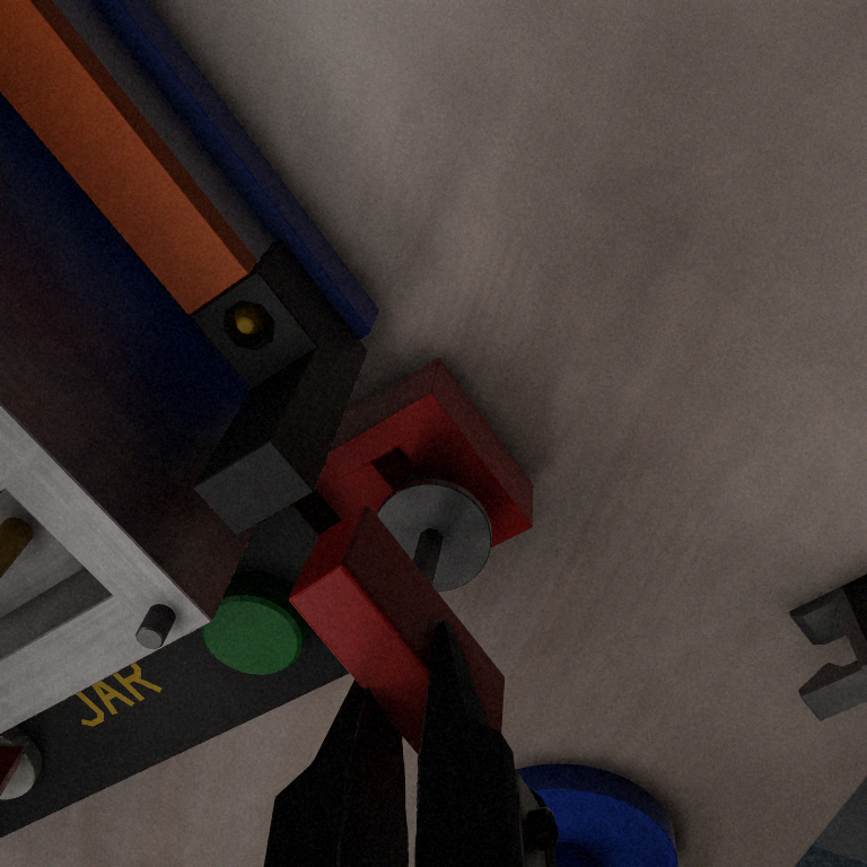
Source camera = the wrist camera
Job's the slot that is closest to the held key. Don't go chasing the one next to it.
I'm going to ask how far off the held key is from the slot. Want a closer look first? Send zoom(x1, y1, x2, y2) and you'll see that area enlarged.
zoom(190, 347, 710, 867)
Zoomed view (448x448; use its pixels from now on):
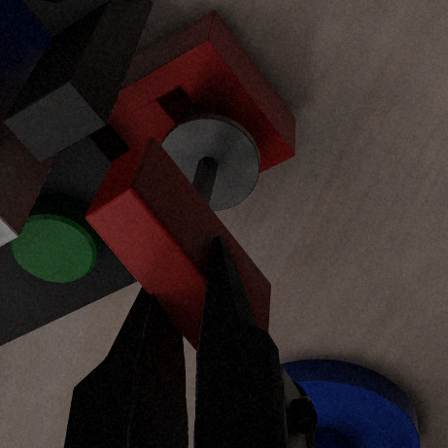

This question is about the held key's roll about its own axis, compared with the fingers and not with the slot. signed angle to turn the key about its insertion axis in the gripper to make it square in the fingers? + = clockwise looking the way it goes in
+13°

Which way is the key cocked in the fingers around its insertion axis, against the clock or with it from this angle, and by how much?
Against the clock, 13°

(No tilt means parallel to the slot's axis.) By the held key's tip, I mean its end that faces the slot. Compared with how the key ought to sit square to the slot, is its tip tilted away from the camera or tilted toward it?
Away from the camera

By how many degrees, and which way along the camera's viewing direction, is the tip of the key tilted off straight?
9° away from the camera

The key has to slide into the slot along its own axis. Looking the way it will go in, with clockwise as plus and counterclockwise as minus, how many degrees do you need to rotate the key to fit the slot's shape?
+2°

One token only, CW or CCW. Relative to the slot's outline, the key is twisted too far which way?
CCW
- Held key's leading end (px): (214, 141)
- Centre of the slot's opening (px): (198, 129)
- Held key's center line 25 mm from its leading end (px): (203, 184)
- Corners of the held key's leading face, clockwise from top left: (181, 111), (194, 103), (246, 170), (232, 178)
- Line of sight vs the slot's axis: 34°
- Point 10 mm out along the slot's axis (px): (193, 150)
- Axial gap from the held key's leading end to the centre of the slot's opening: 3.7 mm
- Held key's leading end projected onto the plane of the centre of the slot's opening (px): (215, 133)
